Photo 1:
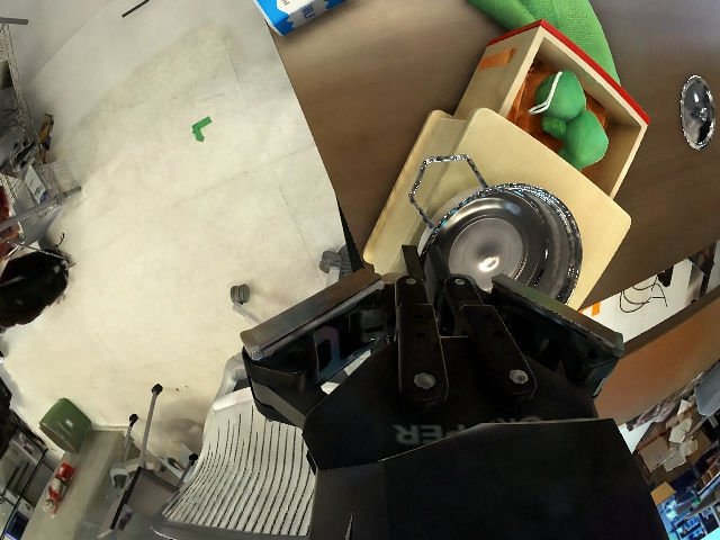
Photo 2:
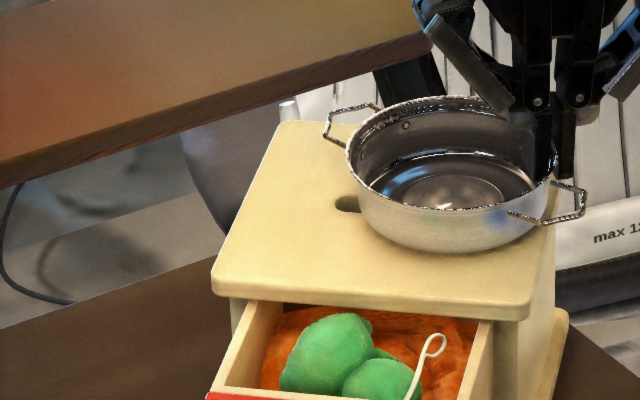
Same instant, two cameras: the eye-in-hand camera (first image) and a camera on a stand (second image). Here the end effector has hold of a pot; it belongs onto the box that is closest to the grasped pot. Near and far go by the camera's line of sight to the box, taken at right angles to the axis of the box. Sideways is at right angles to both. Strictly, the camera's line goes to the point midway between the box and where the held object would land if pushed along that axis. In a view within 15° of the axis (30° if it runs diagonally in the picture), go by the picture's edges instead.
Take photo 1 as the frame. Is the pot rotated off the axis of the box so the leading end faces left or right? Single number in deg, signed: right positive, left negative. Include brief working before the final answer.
Leading end at (486, 256)
20 mm back along its center line: (499, 270)
If it were straight, that would be at (499, 272)
The difference has a component of 1.4 px right
At about 1.8 px/mm, that's 1.4 / 1.8 = 0.8 mm
Its tail end leans asin(0.8 / 20) = 2° that way, so its leading end points left
Answer: -2

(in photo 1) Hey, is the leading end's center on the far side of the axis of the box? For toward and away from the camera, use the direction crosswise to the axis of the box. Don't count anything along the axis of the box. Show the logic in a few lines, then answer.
Photo 1: leading end at (486, 256), box at (517, 270)
Photo 2: leading end at (452, 204), box at (396, 205)
Let g be the gap along the axis, d the offset away from photo 1's camera, and s the offset to the right in photo 1
s ≈ -9.1 mm
In photo 1 it looks -18.5 mm out along the axis: 0.62 g + 0.78 d + 0.03 s = -18.5
In photo 2 it looks 26.6 mm across the axis (right is positive): -0.86 d - 0.51 s = 26.6
Solving: g = 2.7 mm, d = -25.5 mm
Answer: no

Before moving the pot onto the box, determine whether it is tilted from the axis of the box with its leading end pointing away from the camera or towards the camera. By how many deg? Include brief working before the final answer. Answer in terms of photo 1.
Leading end at (486, 256)
20 mm back along its center line: (499, 270)
If it were straight, that would be at (499, 272)
The difference has a component of 0.7 px towards the camera
At about 1.45 px/mm, that's 0.7 / 1.45 = 0.5 mm
Its tail end leans asin(0.5 / 20) = 1° that way, so its leading end points away from the camera
Answer: away, 1°
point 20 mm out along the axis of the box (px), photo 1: (530, 285)
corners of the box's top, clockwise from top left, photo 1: (480, 102), (634, 220), (526, 375), (364, 325)
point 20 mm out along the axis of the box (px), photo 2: (395, 168)
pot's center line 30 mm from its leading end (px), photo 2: (452, 150)
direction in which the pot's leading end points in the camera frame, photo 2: [0.04, 0.83, 0.55]
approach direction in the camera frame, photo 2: [0.04, 0.86, 0.51]
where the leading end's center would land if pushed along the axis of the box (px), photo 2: (452, 209)
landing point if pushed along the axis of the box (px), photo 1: (485, 254)

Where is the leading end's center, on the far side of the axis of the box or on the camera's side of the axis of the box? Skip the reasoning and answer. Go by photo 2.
camera's side

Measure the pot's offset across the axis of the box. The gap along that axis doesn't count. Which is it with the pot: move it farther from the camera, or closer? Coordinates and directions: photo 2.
Move it farther from the camera, 4.8 mm.

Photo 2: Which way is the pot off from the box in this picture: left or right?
right

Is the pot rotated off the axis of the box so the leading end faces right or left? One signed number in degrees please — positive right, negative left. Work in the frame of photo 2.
0

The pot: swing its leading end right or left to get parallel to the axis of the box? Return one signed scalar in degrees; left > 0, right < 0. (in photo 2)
0
